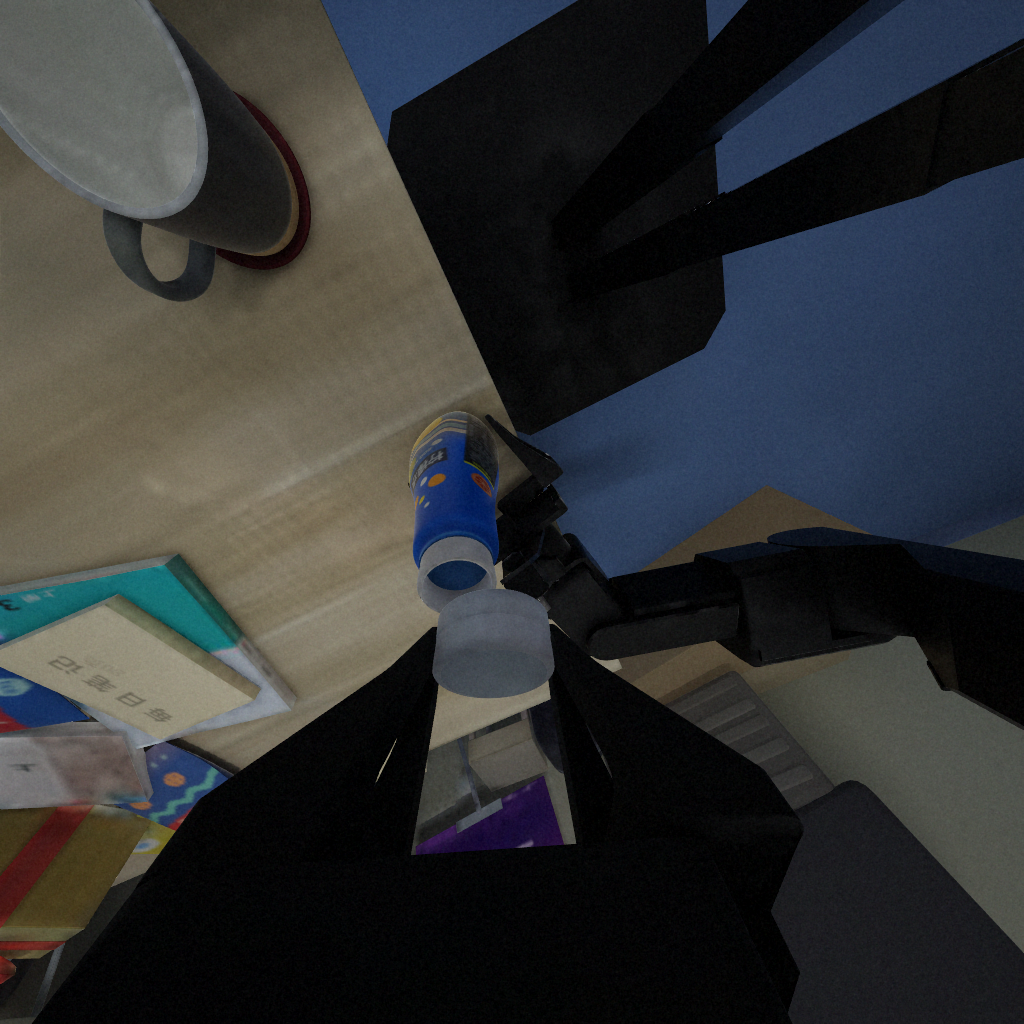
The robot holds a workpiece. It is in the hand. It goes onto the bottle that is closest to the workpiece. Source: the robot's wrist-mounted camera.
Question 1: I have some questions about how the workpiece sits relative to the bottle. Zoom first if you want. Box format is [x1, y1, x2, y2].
[330, 460, 590, 720]
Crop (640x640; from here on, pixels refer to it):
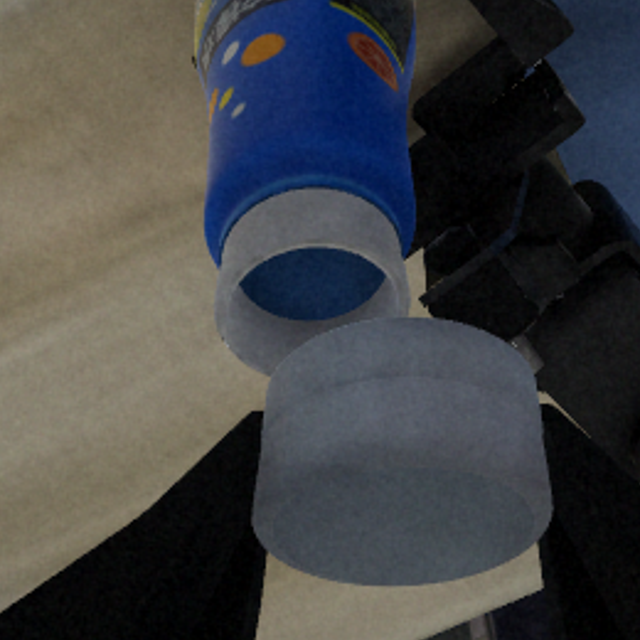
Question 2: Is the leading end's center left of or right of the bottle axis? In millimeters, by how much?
13.4 mm right
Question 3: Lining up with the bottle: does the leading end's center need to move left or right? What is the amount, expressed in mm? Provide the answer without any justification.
13.4 mm left
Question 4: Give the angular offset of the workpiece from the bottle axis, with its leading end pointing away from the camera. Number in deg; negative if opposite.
-11
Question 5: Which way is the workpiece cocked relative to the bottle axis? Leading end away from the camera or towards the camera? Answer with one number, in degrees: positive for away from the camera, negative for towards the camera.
-11
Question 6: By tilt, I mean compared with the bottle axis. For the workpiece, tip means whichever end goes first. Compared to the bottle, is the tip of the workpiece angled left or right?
Right.
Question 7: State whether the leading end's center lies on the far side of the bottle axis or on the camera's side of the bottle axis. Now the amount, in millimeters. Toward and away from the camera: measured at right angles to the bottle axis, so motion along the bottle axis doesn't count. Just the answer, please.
3.2 mm to the camera's side
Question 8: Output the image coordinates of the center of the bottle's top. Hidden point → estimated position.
(314, 314)
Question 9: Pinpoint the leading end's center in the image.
(403, 396)
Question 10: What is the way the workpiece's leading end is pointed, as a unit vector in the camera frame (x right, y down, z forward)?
[-0.05, -0.64, 0.77]
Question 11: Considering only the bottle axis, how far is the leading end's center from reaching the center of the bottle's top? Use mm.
24.2 mm
